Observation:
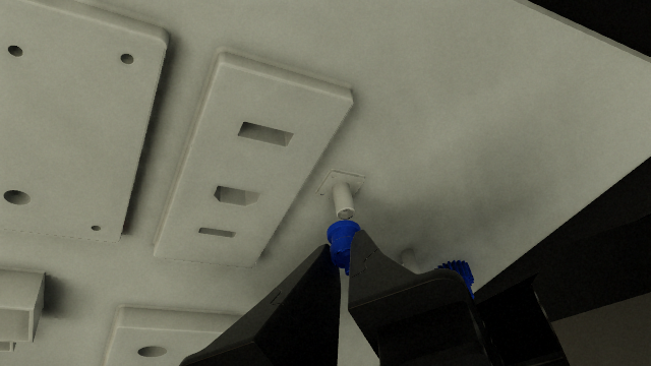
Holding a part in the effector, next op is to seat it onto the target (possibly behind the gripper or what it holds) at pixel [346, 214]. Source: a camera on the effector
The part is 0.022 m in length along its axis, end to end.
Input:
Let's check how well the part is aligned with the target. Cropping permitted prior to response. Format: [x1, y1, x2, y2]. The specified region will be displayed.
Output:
[300, 190, 410, 300]
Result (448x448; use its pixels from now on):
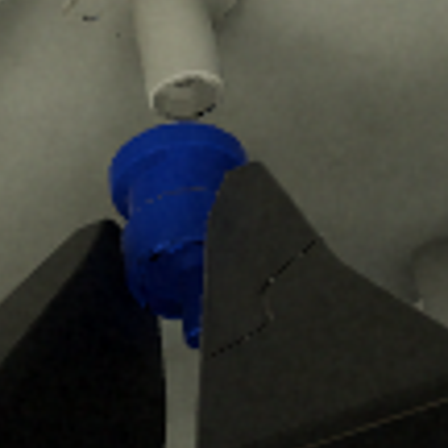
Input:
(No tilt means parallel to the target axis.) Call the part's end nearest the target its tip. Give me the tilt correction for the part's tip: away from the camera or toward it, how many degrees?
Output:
Toward the camera, 7°
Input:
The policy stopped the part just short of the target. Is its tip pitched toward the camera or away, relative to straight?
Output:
Its tip is pitched away from the camera.
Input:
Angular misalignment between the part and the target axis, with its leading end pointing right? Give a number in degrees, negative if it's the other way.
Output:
+2
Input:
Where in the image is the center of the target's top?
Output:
[187, 98]
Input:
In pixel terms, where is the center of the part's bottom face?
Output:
[177, 166]
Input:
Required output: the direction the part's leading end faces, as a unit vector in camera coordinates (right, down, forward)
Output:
[-0.08, -0.68, 0.73]
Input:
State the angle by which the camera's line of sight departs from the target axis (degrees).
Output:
54
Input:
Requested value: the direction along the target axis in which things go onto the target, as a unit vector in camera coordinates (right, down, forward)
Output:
[-0.13, -0.75, 0.65]
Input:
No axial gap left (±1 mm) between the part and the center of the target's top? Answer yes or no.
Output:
No
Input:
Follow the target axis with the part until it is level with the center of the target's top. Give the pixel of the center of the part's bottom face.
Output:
[165, 104]
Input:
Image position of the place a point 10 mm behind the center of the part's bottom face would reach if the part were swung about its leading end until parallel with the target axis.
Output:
[193, 248]
